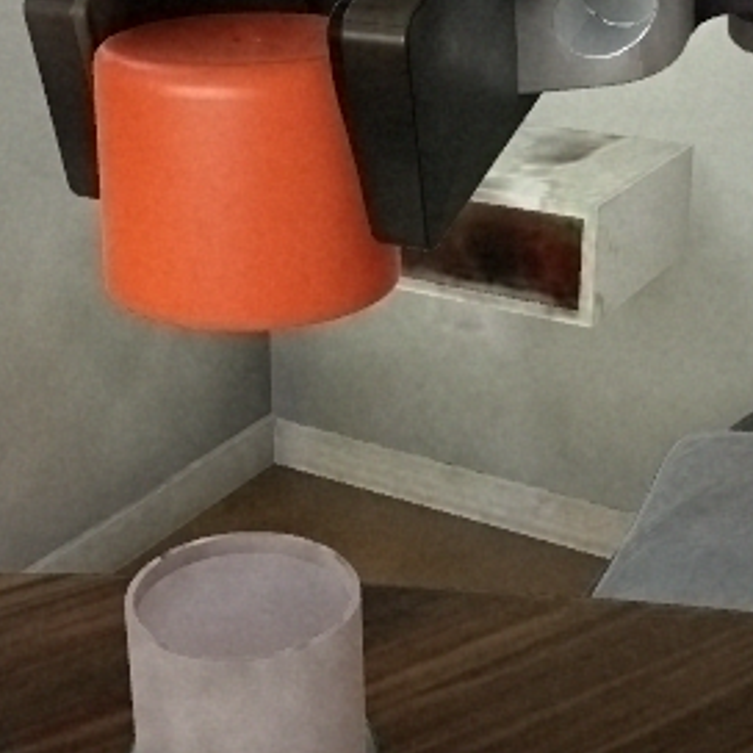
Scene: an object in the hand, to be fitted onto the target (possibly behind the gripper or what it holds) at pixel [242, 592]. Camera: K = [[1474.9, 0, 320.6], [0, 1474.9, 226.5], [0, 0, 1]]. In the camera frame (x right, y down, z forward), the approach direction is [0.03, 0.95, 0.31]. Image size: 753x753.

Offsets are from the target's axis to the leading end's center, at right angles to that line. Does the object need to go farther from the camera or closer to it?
Farther from the camera, by 3 mm.
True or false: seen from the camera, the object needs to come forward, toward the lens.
False
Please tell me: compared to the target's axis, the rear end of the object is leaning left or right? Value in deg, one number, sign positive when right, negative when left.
1
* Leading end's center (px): [253, 276]
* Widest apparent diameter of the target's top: 236 px
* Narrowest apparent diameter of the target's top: 129 px
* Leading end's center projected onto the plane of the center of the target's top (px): [270, 609]
